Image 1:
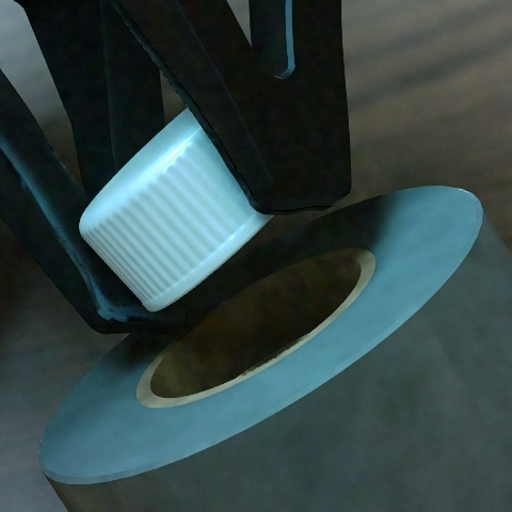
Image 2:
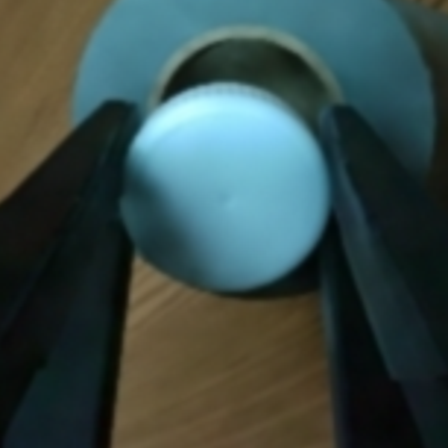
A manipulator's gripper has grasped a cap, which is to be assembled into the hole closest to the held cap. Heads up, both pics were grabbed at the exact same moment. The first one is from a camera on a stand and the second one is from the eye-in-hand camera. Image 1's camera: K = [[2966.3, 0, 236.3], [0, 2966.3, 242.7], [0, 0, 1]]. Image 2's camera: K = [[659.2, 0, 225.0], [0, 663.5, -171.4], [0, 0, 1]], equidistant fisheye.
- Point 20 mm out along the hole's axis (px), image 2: (213, 146)
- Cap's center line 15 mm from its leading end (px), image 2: (225, 198)
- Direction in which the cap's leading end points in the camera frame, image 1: [0.68, 0.72, 0.13]
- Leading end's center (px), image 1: (235, 231)
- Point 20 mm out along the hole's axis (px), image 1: (176, 198)
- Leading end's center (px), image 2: (225, 176)

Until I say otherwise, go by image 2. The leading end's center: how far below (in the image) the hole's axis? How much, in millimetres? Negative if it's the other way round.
6.7
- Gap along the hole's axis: 10.8 mm
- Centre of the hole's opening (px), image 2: (243, 126)

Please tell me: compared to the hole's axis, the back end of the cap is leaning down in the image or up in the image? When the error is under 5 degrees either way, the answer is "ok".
ok
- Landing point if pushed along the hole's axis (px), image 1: (276, 299)

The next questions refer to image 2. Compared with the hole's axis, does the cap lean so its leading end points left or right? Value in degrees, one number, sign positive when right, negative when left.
-14

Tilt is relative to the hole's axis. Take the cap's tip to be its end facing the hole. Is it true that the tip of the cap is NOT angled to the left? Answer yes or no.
no
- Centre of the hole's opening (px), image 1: (255, 326)
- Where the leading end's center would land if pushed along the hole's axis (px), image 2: (240, 163)
